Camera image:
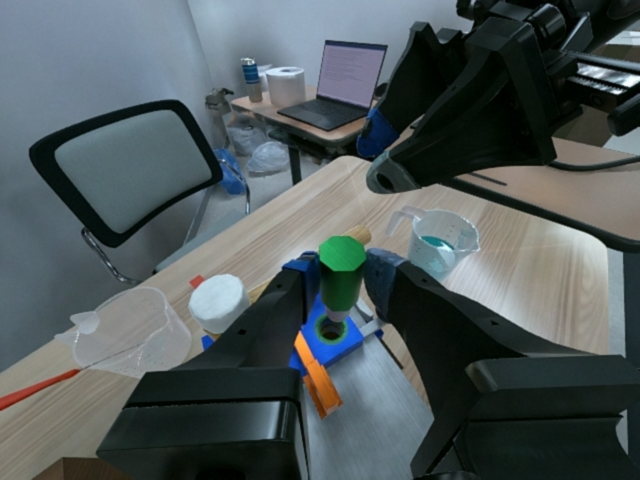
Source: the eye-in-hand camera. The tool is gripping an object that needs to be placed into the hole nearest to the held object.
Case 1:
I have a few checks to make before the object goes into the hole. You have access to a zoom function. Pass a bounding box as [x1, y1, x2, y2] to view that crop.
[250, 250, 390, 390]
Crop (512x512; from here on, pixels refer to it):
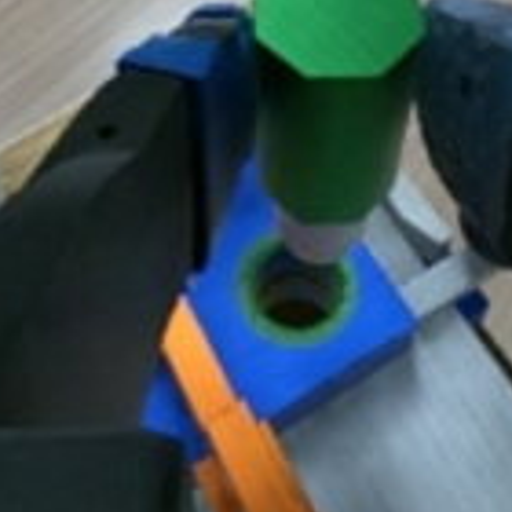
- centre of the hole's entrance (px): [296, 283]
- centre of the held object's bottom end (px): [320, 226]
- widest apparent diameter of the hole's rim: 92 px
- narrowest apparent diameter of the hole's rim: 88 px
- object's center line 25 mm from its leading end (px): [325, 158]
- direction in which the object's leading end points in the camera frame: [0.02, 0.68, 0.73]
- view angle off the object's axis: 25.7°
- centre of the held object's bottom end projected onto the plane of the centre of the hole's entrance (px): [316, 299]
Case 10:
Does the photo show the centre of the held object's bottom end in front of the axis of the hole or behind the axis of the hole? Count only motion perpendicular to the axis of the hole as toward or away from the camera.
in front
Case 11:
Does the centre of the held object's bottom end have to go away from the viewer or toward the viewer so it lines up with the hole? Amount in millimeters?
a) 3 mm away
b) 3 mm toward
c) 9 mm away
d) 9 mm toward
a
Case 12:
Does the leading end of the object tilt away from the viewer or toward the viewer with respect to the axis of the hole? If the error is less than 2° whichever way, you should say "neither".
neither
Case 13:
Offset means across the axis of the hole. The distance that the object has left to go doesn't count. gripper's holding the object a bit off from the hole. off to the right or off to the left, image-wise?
to the right
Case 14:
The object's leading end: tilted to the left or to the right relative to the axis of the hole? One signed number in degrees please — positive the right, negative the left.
-0.8
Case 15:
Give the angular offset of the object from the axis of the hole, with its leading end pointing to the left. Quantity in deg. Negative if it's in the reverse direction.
0.8
